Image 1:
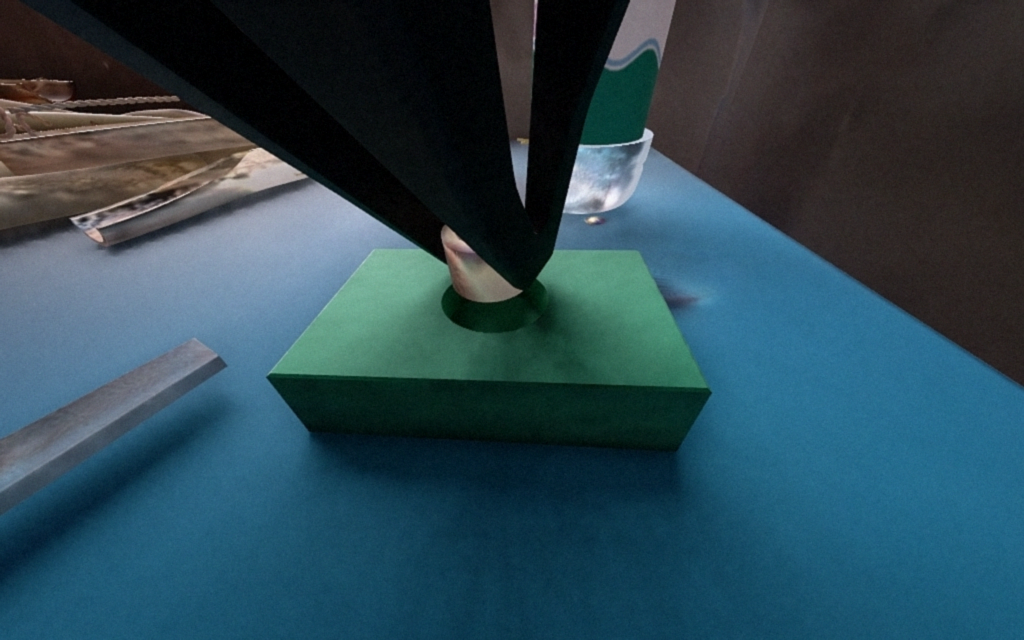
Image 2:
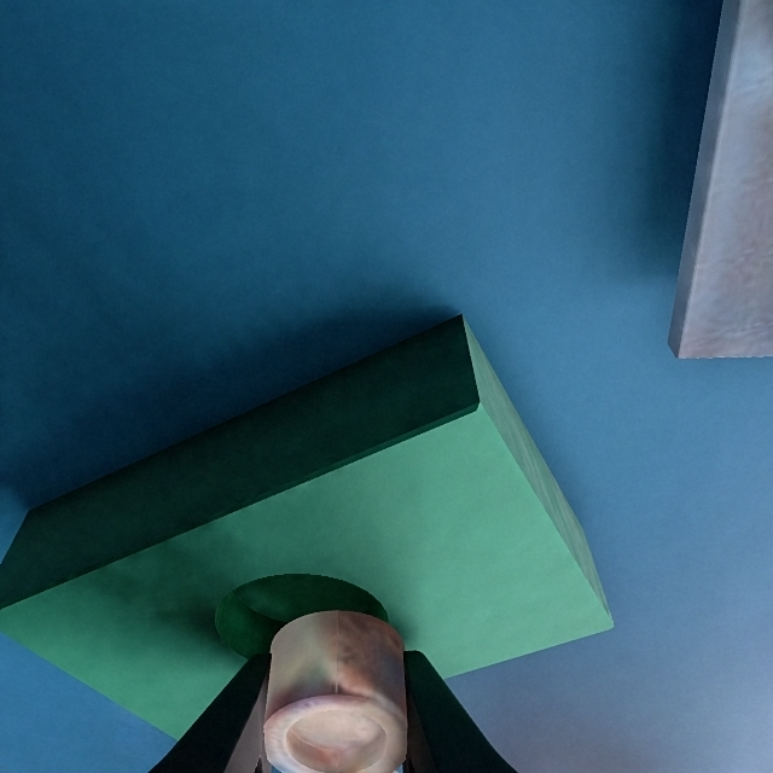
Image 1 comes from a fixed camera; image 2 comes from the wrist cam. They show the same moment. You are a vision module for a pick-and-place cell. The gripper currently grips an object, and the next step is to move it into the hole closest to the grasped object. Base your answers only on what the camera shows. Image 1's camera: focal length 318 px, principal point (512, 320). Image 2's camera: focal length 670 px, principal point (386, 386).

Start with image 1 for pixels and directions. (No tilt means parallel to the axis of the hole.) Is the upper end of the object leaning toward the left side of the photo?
Yes
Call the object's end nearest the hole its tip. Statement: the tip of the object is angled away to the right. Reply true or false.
true
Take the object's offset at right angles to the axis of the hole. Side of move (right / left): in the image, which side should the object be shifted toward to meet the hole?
Right
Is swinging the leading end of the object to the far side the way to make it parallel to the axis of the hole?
No
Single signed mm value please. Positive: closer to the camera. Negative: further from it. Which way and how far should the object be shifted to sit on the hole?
8.2
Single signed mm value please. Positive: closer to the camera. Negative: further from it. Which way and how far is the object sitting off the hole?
-8.2
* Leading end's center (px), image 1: (491, 276)
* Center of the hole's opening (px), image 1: (495, 296)
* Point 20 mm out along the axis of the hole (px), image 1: (490, 221)
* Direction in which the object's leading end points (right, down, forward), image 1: [0.08, 0.72, 0.69]
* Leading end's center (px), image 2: (338, 653)
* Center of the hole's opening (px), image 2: (302, 626)
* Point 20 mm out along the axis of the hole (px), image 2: (290, 759)
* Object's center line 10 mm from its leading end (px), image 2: (336, 712)
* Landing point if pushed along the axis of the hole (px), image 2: (338, 647)
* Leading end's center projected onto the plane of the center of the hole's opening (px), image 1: (492, 279)
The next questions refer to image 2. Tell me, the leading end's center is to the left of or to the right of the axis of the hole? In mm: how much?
6.0 mm right
